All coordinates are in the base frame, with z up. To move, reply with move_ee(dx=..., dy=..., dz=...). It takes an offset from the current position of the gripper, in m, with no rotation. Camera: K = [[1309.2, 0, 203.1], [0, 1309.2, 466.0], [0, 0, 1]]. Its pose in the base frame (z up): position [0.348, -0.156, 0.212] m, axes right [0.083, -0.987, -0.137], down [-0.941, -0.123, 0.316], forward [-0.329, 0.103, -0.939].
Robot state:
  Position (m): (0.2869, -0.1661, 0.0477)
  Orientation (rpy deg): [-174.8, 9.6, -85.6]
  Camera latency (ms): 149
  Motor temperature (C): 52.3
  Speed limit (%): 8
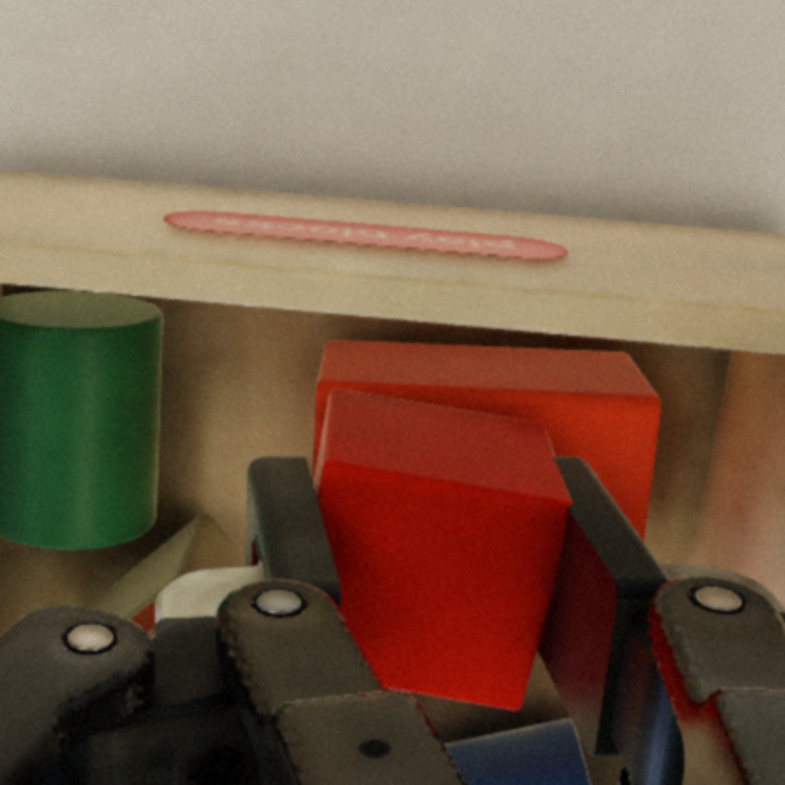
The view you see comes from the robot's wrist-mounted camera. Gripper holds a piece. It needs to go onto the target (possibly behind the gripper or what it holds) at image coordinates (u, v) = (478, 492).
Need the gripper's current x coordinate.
0.2869 m

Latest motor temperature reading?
52.3 C

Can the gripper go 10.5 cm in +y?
move_ee(dx=0.0000, dy=0.1050, dz=0.0000)
